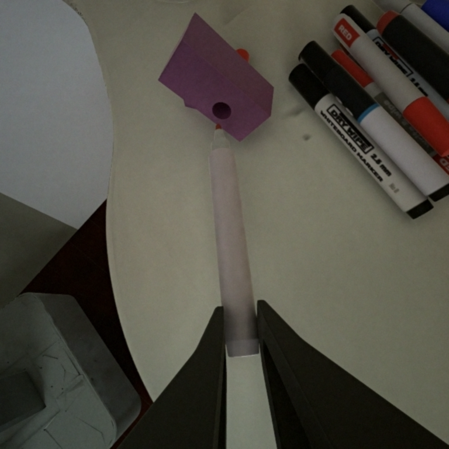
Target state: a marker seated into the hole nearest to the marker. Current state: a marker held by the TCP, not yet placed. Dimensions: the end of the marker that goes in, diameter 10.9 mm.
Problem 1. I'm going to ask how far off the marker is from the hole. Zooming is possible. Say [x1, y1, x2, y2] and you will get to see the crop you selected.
[170, 90, 290, 210]
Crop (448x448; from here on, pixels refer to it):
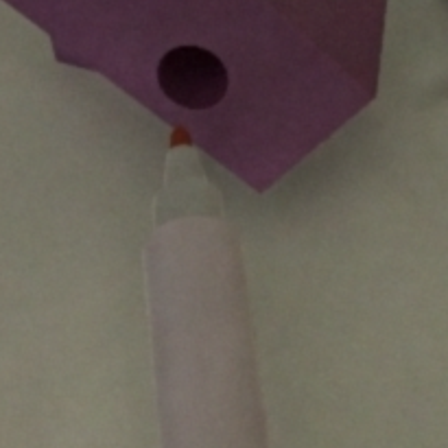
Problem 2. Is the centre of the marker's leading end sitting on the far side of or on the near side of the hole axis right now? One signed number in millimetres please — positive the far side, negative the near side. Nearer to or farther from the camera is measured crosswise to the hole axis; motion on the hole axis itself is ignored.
-0.7
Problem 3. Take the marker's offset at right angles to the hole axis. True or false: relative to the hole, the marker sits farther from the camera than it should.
False
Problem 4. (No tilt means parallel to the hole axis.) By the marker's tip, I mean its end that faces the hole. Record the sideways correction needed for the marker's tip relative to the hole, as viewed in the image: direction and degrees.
Right, 16°
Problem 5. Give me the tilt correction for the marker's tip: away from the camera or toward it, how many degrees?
Away from the camera, 4°
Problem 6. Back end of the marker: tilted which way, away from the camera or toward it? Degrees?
Away from the camera, 4°
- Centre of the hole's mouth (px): (192, 78)
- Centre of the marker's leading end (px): (179, 127)
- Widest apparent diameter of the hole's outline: 74 px
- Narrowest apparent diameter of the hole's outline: 62 px
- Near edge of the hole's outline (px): (200, 46)
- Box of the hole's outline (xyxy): [157, 45, 228, 109]
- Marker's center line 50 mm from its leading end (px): (209, 404)
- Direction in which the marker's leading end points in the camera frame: [-0.09, -0.91, 0.39]
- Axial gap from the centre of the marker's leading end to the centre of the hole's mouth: 13.1 mm
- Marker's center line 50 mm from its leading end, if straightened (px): (113, 376)
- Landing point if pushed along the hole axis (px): (192, 74)
